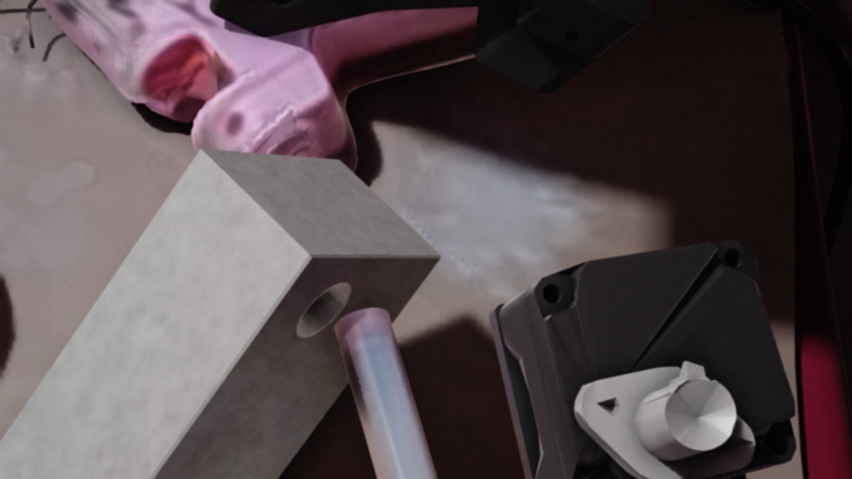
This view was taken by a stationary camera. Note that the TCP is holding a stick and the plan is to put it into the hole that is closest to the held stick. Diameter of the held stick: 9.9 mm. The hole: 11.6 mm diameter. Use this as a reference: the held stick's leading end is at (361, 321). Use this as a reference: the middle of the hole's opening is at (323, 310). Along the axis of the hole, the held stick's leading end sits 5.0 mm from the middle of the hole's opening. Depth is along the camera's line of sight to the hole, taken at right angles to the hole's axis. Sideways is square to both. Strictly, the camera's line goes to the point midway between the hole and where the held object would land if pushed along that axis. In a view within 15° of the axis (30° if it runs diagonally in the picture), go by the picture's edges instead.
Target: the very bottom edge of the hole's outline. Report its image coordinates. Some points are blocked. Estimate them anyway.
(300, 334)

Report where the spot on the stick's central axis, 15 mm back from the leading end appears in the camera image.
(383, 396)

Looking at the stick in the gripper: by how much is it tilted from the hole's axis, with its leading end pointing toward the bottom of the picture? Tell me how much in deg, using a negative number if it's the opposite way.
-26

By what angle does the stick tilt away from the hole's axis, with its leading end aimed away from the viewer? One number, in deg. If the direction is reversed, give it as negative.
7

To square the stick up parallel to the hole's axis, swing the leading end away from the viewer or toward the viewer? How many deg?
7 degrees toward

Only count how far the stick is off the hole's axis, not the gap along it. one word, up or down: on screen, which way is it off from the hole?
up

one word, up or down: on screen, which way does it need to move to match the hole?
down

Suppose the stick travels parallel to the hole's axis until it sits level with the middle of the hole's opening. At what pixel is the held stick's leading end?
(342, 303)

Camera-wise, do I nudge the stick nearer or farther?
nearer

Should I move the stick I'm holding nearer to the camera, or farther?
I should move it nearer.

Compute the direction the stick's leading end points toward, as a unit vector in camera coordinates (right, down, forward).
[-0.27, -0.85, 0.45]

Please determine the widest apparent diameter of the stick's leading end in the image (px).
56

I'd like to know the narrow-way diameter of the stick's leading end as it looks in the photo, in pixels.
24
